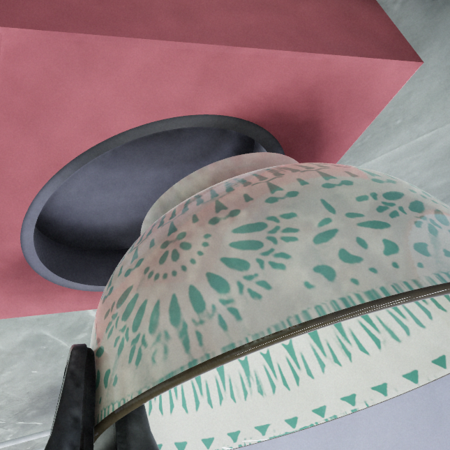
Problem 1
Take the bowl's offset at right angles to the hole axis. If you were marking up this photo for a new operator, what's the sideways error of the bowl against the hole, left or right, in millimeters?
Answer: Right, 21 mm
